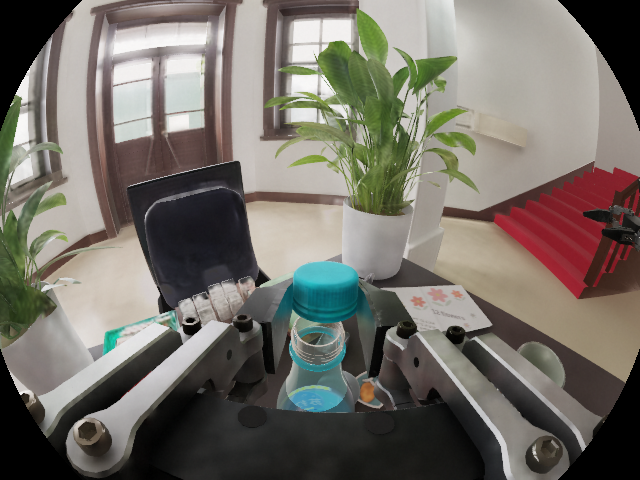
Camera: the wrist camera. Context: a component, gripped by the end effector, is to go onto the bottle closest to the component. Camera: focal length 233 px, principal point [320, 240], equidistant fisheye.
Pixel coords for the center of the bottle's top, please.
[318, 328]

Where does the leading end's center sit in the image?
[324, 304]

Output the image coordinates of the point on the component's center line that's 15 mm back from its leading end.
[326, 276]

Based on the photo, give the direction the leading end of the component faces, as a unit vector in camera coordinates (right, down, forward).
[-0.03, 0.96, 0.27]

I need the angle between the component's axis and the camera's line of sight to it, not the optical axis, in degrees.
58 degrees

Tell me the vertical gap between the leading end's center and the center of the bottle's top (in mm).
7.9 mm

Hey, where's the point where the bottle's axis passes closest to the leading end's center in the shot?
[318, 317]

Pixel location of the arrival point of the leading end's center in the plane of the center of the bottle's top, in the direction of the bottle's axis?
[324, 315]

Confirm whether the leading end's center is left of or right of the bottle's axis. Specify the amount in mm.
Right, 2.8 mm

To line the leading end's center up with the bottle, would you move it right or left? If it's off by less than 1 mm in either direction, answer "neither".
Left

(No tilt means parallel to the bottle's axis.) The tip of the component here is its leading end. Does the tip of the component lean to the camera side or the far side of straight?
It leans to the camera side, by 11°.

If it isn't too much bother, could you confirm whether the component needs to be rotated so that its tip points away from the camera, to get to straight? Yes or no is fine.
Yes

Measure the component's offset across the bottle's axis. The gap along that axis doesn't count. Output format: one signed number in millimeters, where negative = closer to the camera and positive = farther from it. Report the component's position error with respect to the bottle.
8.8

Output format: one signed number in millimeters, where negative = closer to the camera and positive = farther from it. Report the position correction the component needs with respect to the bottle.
-8.8
